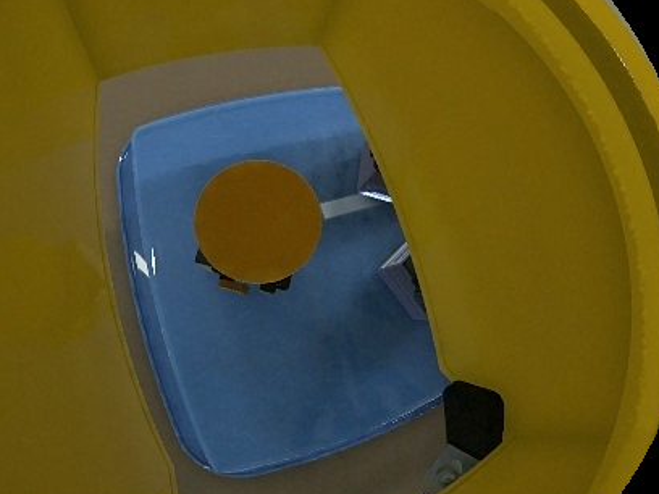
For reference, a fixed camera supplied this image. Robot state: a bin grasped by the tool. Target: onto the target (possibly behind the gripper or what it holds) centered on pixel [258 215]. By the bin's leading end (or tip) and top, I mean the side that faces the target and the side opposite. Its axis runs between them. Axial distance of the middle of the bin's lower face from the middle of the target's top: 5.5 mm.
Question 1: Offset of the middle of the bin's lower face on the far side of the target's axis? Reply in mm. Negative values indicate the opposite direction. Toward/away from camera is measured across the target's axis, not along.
5.5
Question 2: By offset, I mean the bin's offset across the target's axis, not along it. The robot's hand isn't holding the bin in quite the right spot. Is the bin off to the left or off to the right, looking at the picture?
It's off to the left.
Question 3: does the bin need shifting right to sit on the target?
yes
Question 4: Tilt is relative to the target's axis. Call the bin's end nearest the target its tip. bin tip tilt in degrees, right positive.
-4
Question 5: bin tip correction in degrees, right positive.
4
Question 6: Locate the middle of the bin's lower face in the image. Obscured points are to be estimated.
(249, 190)
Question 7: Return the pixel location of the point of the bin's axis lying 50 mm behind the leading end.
(275, 46)
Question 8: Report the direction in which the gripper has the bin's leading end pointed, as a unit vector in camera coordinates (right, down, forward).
[-0.17, 0.18, 0.97]
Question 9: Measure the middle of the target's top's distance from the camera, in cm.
8.5 cm
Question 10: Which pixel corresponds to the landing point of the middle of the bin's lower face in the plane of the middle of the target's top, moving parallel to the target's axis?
(249, 197)
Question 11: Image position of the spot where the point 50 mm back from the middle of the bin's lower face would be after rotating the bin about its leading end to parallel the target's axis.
(248, 48)
